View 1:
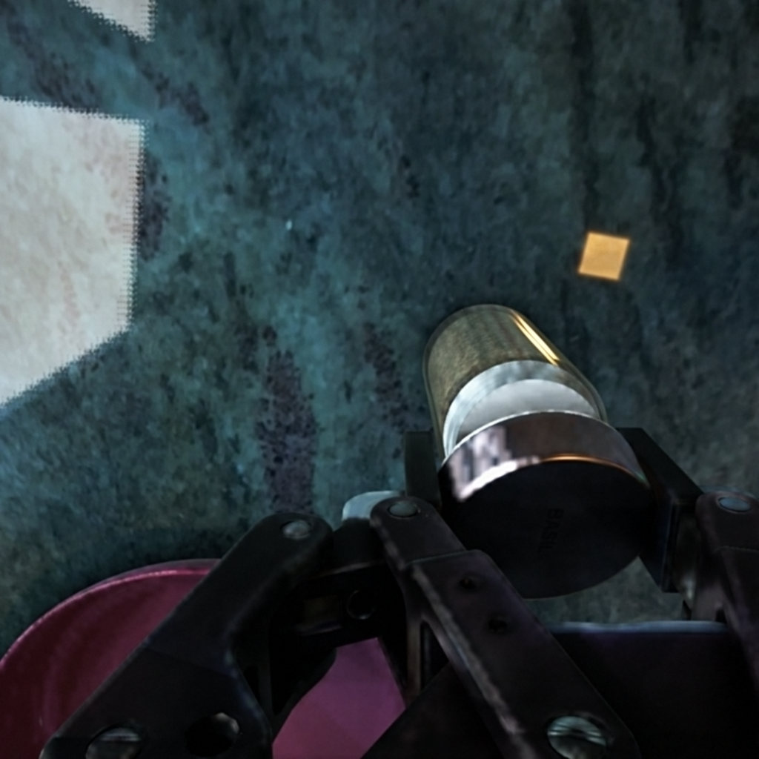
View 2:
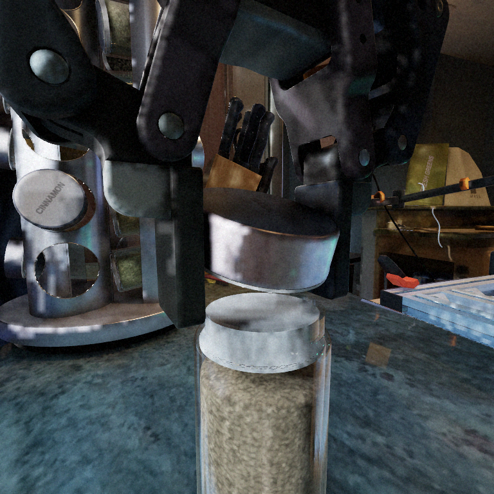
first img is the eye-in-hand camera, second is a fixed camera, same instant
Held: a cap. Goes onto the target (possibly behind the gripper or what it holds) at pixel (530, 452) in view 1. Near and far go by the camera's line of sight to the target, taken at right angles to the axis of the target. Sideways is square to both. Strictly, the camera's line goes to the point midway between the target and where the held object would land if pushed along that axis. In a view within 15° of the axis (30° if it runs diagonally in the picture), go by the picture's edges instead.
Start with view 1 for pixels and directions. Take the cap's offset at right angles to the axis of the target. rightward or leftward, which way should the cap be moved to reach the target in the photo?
rightward

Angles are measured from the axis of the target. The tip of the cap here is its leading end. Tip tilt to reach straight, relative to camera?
19° away from the camera.

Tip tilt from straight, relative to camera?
19° toward the camera.
